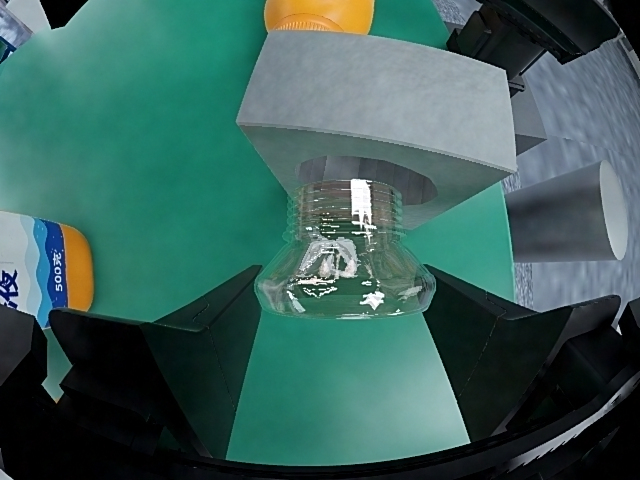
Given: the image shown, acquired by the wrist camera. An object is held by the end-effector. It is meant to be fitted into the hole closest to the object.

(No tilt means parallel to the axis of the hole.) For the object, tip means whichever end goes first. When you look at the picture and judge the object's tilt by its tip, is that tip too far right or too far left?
The tip is too far left.
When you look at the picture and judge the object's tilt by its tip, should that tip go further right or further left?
The tip should go further right.
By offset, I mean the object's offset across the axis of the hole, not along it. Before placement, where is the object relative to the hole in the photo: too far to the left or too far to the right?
It's too far to the left.
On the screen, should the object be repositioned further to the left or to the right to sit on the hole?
It should be repositioned further to the right.
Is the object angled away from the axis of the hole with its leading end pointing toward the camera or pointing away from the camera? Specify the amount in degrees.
away, 3.0°
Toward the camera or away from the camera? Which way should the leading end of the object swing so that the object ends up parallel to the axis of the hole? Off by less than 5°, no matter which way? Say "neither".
neither
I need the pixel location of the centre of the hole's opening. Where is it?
(365, 185)
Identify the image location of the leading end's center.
(344, 198)
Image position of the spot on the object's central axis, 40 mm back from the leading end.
(345, 303)
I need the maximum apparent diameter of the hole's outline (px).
144 px
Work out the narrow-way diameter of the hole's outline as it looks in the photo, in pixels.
45 px
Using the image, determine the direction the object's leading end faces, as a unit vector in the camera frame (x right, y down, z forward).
[0.00, -0.99, 0.15]
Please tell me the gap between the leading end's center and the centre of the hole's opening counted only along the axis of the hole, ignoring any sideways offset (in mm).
6 mm
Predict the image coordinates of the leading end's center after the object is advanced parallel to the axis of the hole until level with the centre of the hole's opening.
(347, 183)
